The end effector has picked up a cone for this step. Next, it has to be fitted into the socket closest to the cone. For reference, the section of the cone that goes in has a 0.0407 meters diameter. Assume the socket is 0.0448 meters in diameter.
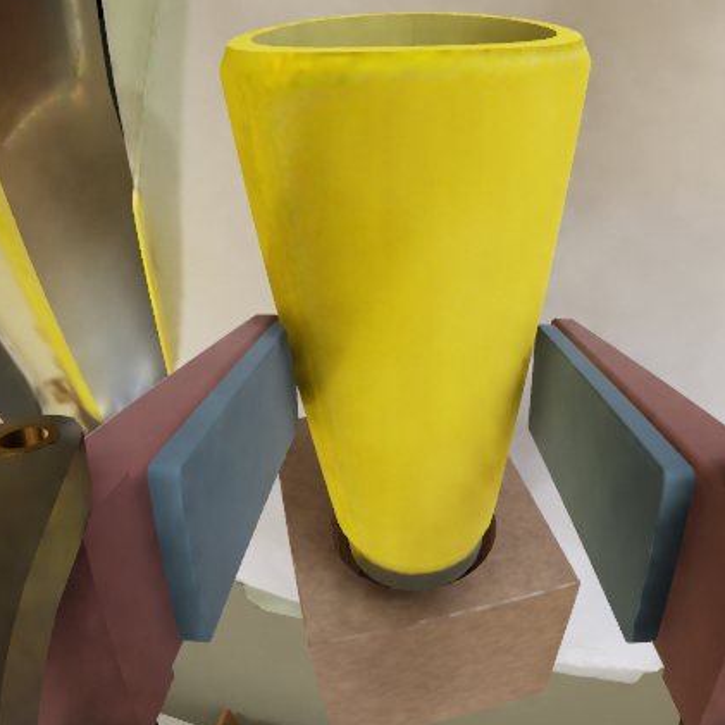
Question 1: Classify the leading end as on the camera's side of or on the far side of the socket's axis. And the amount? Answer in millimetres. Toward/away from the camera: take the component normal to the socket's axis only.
Camera's side, 13.6 mm

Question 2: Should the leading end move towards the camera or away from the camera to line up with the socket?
Away

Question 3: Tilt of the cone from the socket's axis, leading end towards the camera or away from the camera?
Away

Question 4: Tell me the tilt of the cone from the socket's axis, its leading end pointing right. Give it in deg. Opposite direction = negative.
1
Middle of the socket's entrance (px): [413, 523]
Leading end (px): [415, 535]
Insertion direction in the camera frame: [-0.01, 0.80, 0.60]
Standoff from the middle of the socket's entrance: 10.6 mm
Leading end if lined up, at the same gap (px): [413, 495]
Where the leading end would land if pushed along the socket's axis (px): [415, 562]
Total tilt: 3 deg
